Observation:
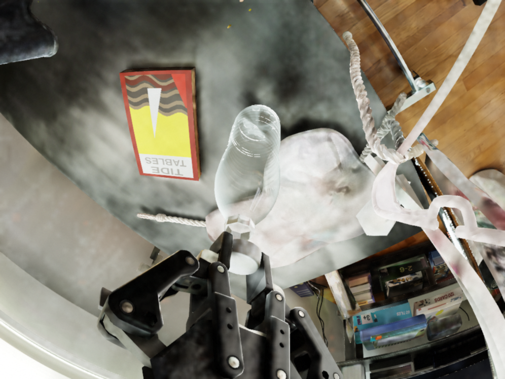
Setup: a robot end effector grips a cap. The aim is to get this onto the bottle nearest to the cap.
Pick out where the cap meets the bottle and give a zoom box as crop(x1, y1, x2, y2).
crop(210, 200, 310, 300)
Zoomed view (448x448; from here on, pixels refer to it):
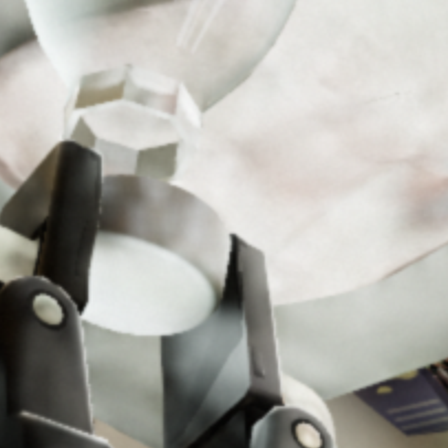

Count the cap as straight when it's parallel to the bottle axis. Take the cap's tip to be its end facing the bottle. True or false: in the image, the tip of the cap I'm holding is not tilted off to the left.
True

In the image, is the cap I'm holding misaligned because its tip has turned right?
Yes

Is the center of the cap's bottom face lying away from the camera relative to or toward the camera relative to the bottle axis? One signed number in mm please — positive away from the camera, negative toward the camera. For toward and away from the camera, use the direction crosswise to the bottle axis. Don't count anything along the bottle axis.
-1.9

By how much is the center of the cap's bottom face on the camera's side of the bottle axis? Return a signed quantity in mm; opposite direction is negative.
1.9

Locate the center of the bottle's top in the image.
(127, 146)

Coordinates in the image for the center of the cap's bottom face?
(141, 230)

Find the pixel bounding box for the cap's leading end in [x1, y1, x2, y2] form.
[53, 173, 230, 282]

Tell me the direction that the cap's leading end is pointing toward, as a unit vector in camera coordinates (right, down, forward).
[0.16, -0.63, 0.76]

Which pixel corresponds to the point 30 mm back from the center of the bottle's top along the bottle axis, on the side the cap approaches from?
(101, 287)

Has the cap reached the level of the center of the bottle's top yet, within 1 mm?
No

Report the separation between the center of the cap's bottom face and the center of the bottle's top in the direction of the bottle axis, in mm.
18.9 mm

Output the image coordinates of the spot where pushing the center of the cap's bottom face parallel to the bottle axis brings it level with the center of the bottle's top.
(155, 144)
